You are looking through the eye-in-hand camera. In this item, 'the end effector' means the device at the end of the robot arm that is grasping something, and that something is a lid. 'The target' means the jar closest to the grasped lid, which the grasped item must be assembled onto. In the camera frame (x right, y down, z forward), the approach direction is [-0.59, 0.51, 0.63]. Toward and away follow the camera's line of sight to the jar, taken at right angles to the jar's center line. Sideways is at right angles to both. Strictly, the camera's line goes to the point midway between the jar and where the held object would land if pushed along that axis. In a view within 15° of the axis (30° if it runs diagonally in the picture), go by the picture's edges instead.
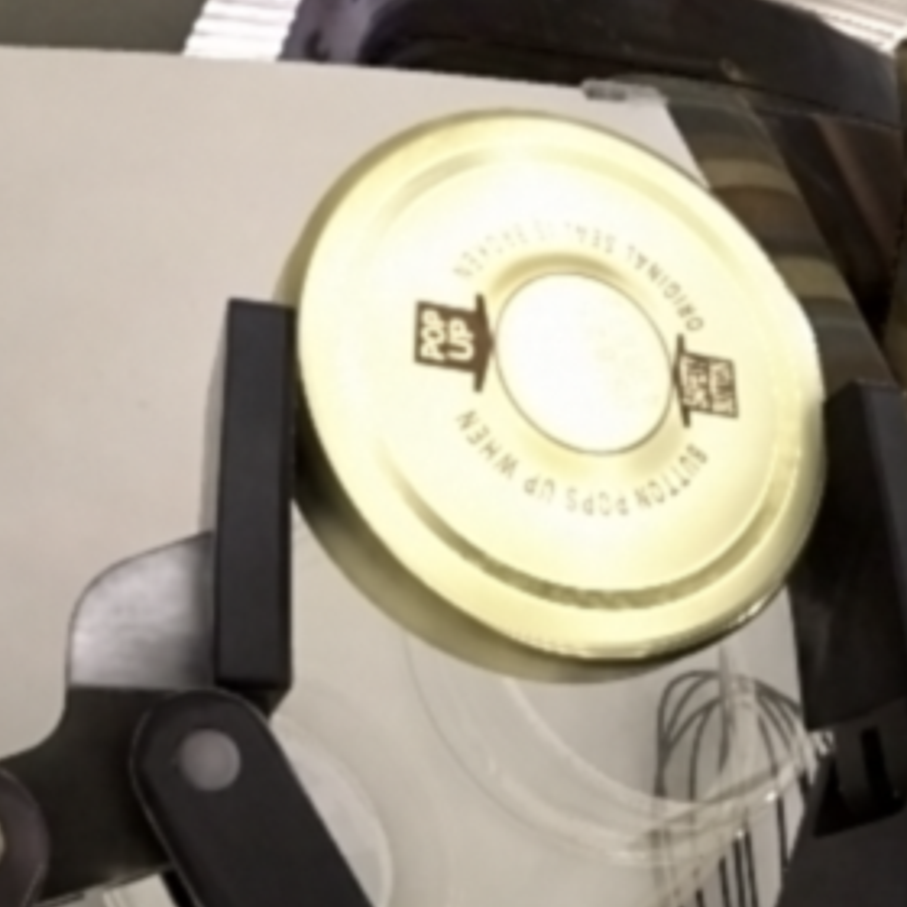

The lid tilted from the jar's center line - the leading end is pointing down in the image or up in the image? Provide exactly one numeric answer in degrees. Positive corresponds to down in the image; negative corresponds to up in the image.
-3
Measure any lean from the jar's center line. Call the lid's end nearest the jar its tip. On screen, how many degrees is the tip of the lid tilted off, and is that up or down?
3°, up
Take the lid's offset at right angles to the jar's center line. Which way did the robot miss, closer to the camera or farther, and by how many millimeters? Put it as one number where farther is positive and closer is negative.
-6.8 mm
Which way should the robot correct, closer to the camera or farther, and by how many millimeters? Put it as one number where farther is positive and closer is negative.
+6.8 mm
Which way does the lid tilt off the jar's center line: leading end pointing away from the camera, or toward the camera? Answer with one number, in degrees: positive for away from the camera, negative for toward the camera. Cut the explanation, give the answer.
12
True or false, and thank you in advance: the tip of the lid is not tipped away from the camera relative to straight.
False
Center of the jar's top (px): [666, 600]
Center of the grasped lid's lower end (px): [549, 394]
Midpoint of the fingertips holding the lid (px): [560, 339]
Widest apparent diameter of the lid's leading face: 577 px
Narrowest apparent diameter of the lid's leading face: 484 px
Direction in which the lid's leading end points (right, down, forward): [-0.50, 0.39, 0.77]
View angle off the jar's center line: 44°
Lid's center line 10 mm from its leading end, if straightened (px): [597, 347]
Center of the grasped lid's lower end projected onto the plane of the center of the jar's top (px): [493, 450]
